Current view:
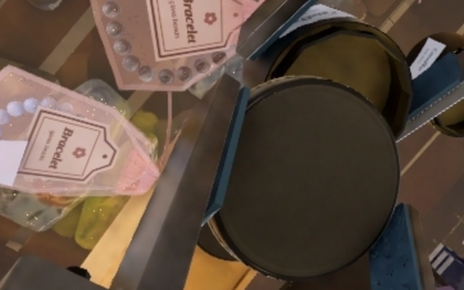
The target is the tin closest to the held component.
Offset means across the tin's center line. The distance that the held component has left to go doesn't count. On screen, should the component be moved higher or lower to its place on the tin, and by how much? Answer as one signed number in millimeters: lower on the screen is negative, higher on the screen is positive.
+11.6 mm
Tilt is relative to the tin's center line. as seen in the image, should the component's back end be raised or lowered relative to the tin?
it should be lowered.
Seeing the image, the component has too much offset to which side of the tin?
The left
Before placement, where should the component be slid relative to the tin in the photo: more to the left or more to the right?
It should be slid more to the right.
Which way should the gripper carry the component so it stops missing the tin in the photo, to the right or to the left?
It should carry it to the right.
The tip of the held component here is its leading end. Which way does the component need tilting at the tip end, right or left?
Right
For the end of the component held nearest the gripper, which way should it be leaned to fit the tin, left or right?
left
